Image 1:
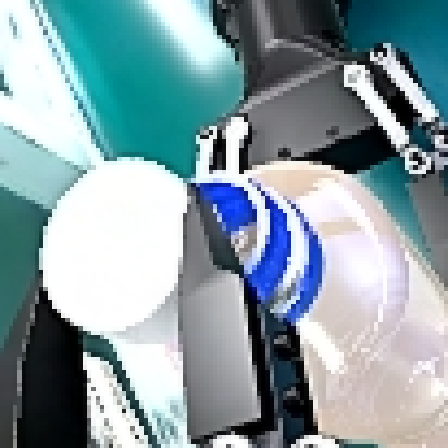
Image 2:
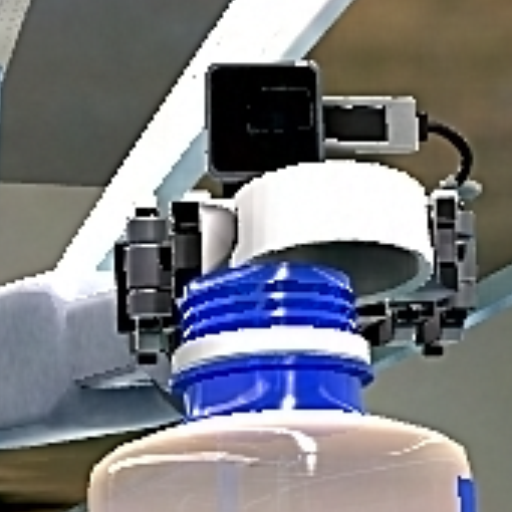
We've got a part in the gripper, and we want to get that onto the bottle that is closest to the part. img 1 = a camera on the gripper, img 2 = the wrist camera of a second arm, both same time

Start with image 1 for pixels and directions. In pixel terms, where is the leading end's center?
[151, 261]
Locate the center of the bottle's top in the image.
[202, 235]
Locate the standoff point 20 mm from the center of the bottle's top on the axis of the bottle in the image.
[150, 198]
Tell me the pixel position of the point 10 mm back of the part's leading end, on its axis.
[124, 248]
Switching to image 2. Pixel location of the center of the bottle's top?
[267, 286]
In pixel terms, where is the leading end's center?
[332, 277]
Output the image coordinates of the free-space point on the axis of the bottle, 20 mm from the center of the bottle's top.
[262, 182]
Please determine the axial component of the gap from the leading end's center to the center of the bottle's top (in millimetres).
2.0
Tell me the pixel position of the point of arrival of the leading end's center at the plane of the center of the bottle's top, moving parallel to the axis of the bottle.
[333, 287]
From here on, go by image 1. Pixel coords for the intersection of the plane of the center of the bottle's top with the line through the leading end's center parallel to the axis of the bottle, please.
[156, 265]
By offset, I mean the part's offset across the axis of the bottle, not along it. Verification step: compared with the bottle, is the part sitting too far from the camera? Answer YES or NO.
YES
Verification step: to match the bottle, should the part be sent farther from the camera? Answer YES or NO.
NO
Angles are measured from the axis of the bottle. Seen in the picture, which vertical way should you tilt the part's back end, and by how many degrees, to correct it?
Up, 3°
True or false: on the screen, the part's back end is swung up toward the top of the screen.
False
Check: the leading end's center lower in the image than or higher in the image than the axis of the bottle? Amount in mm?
10.7 mm lower
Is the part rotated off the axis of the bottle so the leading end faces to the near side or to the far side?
far side
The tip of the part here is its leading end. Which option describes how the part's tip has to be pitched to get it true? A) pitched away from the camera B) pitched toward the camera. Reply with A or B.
B
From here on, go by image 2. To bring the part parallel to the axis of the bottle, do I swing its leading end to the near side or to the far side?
far side
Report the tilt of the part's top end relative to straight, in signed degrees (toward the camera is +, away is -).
-4°
